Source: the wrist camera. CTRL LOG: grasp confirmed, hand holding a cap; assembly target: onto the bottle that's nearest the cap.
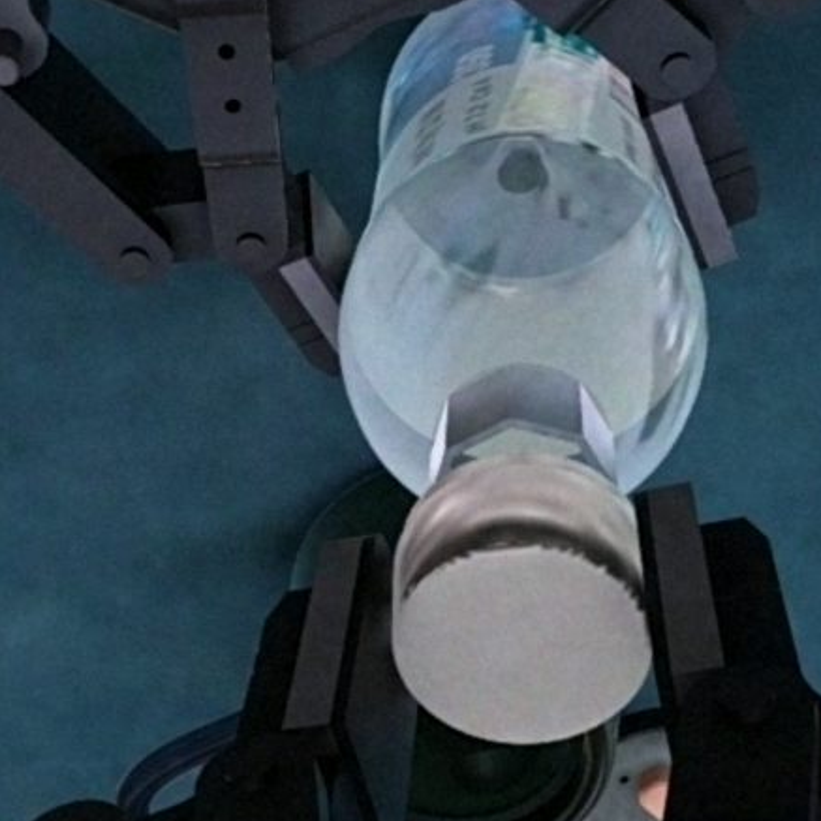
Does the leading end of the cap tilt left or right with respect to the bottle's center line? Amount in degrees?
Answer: left, 0.3°
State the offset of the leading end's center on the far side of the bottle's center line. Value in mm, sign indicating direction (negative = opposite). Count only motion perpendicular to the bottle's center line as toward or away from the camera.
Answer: -3.9
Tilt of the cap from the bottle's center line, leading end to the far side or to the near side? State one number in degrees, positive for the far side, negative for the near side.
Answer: -1.0
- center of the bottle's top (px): (521, 502)
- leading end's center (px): (522, 554)
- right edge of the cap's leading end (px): (645, 553)
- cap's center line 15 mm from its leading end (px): (522, 628)
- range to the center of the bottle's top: 21.3 cm
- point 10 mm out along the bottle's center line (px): (521, 543)
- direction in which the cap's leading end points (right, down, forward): [0.06, -0.59, 0.80]
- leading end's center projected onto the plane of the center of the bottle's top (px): (522, 477)
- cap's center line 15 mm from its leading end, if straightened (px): (522, 626)
